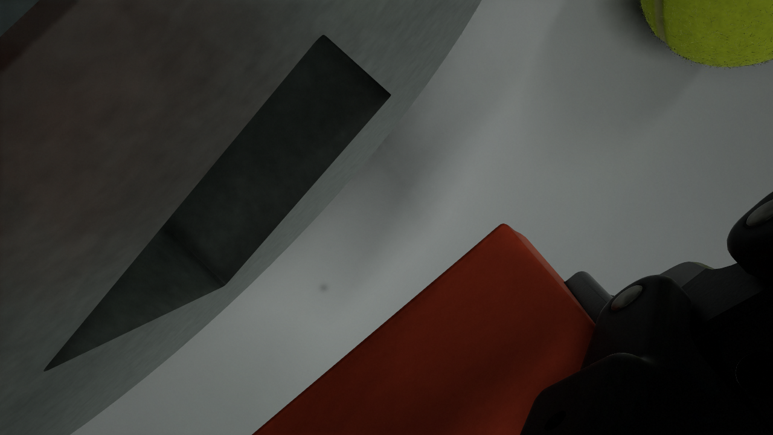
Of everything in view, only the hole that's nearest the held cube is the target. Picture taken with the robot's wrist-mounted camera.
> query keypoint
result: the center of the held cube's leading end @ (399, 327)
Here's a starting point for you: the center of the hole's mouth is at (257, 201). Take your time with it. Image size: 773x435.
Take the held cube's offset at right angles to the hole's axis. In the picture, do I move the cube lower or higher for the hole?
Move it lower in the picture.
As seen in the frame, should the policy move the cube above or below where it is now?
Below
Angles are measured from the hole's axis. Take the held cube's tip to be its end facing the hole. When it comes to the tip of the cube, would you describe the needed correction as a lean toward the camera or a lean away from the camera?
Toward
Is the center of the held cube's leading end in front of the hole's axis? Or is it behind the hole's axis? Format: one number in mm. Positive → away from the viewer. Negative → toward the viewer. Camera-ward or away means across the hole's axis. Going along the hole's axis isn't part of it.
4.3
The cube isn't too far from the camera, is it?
Yes, it is.
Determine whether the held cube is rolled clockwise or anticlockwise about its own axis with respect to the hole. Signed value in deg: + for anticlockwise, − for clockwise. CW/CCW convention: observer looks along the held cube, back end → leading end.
0
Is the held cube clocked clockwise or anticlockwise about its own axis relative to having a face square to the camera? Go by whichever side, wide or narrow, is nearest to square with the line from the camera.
Anticlockwise
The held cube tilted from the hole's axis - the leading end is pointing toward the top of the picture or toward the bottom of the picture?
Up
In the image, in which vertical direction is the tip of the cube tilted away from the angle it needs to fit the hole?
Up
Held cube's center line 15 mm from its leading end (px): (446, 387)
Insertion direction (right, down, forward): [-0.73, -0.68, 0.05]
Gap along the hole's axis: 38.4 mm
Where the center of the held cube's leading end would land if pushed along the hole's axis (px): (265, 200)
